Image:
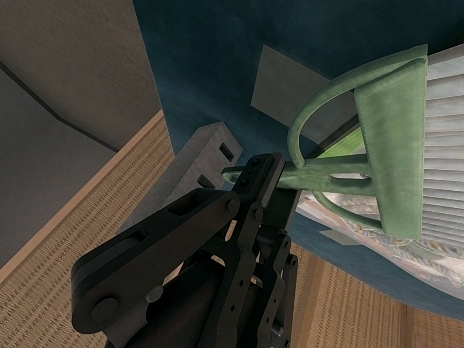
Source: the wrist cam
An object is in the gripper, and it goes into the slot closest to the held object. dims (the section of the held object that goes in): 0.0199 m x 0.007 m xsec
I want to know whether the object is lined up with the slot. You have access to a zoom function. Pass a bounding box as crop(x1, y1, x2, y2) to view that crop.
crop(180, 130, 280, 230)
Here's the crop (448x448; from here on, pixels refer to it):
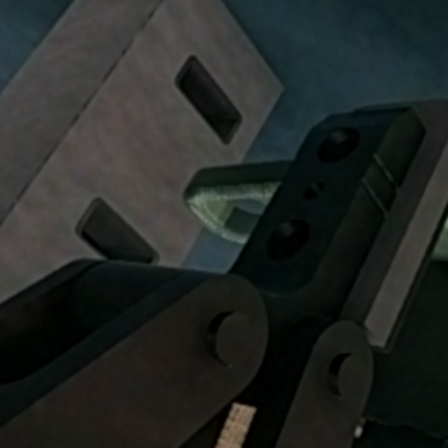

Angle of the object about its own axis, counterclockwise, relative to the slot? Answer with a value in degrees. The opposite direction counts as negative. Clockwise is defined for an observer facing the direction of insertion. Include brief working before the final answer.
Across its leading end, its midline runs from (190, 217) to (205, 191)
Matched to the slot, that would run from (190, 217) to (205, 191)
So it's rolled about 0°
So: 0
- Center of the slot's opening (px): (119, 244)
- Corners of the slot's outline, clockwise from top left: (99, 199), (157, 254), (137, 286), (78, 232)
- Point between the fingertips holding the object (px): (434, 216)
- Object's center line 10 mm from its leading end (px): (230, 204)
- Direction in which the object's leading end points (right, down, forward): [-0.70, -0.01, 0.71]
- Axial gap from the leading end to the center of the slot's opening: 27.4 mm
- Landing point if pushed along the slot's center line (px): (120, 199)
